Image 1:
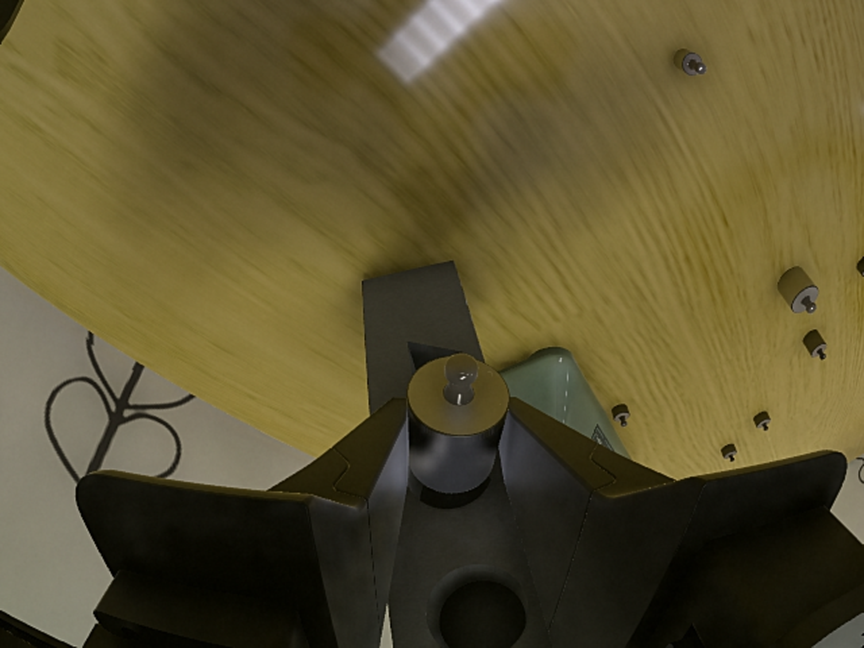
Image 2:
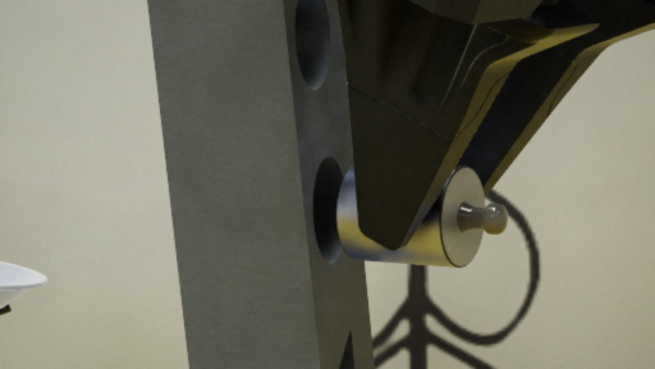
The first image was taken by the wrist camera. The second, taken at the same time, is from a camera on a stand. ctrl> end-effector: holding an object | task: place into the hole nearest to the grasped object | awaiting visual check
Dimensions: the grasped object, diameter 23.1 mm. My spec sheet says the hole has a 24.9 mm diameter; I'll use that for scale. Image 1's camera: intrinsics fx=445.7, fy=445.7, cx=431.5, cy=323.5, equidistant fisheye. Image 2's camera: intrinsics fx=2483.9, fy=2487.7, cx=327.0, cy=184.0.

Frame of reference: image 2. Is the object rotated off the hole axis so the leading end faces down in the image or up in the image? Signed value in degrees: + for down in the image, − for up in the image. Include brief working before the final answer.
Leading end at (359, 210)
30 mm back along its center line: (476, 217)
If it were straight, that would be at (484, 207)
The difference has a component of 9.8 px down in the image
At about 4.41 px/mm, that's 9.8 / 4.41 = 2.2 mm
Its rear end leans asin(2.2 / 30) = 4° that way, so its leading end points up in the image
Final answer: -4

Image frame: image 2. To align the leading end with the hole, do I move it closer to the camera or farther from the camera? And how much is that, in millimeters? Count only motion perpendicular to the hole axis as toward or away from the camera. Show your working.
Image 2: leading end at (359, 210), hole at (330, 209)
Image 1: leading end at (451, 455), hole at (448, 468)
Let g be the gap along the axis, d the offset away from image 2's camera, and s the offset downward in image 2
s ≈ 0.2 mm
In image 2 it looks 6.8 mm out along the axis: 0.95 g + 0.32 d = 6.8
In image 1 it looks 1.5 mm across the axis (right is positive): -0.94 d + 0.33 s = 1.5
Solving: g = 7.7 mm, d = -1.5 mm
Final answer: 1.5 mm farther

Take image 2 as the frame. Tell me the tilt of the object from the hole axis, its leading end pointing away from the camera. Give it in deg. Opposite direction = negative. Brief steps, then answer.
If it were straight, the object would be seen about 72° from end-on
It's seen about 62° from end-on
Its rear end leans 72 - 62 = 10° closer to the camera, so its leading end points farther from the camera
Final answer: 10
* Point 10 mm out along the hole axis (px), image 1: (444, 452)
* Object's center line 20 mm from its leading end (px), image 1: (456, 411)
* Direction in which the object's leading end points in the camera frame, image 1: [-0.03, 0.74, 0.67]
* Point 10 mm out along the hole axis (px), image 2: (371, 209)
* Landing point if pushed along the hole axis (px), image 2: (328, 210)
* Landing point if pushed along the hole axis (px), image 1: (454, 467)

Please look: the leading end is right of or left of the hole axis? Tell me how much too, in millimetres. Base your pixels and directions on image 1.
1.5 mm right

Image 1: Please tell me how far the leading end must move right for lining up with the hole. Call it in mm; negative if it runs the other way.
-1.5
